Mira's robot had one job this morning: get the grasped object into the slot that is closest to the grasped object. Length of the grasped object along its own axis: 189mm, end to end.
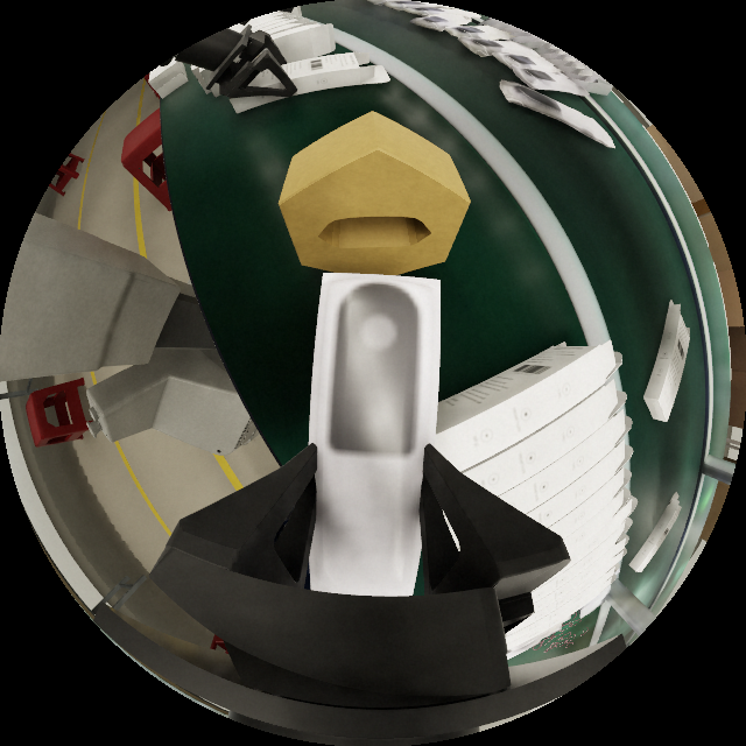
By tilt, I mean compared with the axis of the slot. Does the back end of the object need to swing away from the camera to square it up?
No
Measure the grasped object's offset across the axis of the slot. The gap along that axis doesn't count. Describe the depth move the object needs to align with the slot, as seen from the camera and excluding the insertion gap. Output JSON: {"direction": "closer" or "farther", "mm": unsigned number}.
{"direction": "closer", "mm": 2.9}
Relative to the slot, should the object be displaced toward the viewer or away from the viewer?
Toward the viewer
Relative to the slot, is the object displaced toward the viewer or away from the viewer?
Away from the viewer
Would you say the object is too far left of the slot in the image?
No
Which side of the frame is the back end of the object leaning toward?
Left
